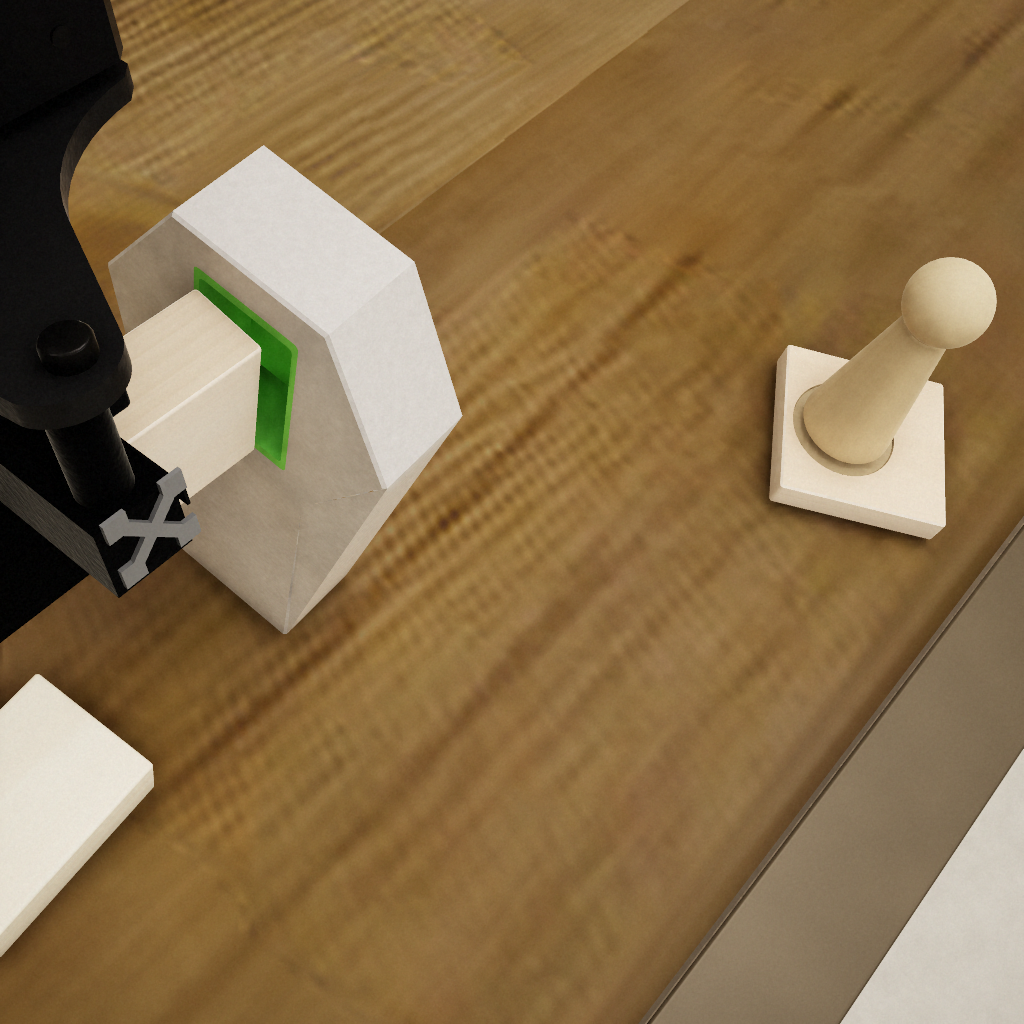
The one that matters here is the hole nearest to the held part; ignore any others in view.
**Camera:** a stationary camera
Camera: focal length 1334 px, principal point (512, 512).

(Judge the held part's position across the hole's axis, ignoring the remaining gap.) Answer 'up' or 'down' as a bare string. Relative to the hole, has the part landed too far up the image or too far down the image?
up
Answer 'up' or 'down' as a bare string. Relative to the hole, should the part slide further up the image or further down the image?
down
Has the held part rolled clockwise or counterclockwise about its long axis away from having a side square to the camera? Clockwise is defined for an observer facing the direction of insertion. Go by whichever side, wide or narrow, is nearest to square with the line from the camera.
counterclockwise
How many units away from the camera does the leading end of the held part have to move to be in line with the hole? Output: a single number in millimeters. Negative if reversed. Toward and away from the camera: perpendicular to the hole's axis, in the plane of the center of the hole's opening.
2.2
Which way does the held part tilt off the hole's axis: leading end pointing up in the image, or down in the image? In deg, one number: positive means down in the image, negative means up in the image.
4
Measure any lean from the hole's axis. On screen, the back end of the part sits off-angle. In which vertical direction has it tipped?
Up
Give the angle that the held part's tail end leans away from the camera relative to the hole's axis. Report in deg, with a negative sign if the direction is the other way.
1
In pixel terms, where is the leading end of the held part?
(227, 372)
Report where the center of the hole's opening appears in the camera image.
(242, 375)
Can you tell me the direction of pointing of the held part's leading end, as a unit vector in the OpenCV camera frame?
[0.65, -0.58, 0.48]
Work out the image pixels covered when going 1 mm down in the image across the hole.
6.2
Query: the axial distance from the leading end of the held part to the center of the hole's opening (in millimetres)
2.6 mm
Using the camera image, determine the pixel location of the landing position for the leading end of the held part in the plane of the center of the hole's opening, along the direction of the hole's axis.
(238, 362)
